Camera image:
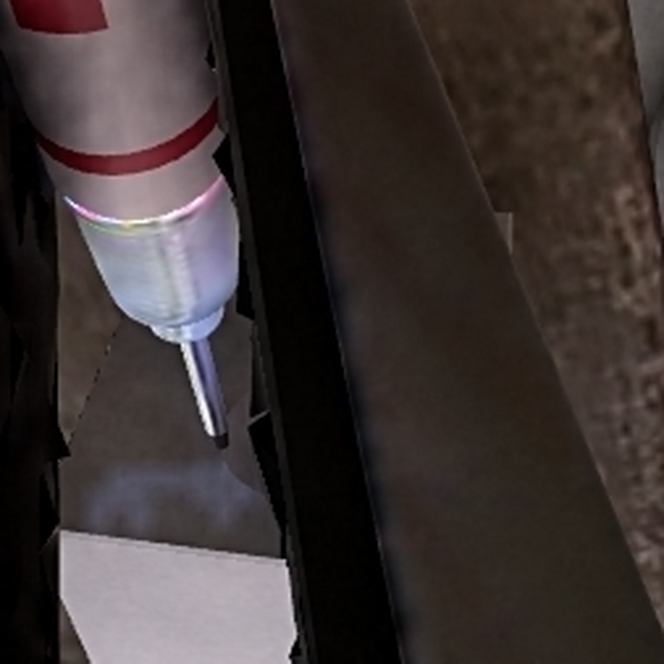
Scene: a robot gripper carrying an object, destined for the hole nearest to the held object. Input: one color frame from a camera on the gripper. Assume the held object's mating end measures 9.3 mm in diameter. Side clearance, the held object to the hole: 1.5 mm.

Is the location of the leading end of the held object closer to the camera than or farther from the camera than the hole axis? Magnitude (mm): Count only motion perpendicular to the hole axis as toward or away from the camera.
closer, 3.6 mm
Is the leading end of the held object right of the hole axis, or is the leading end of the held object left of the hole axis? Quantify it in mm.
left, 5.8 mm
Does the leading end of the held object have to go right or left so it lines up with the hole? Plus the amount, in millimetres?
right, 5.8 mm
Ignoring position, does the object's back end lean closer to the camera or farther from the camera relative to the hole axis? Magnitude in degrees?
closer, 10°
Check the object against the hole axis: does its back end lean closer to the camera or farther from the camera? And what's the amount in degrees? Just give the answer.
closer, 10°
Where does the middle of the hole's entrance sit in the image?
(292, 433)
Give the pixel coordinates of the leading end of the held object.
(222, 444)
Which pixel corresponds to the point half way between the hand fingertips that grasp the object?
(113, 13)
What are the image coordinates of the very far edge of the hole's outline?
(278, 378)
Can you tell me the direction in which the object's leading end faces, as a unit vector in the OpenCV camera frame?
[0.09, 0.63, 0.77]
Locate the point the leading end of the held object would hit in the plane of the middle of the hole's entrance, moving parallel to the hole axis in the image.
(232, 484)
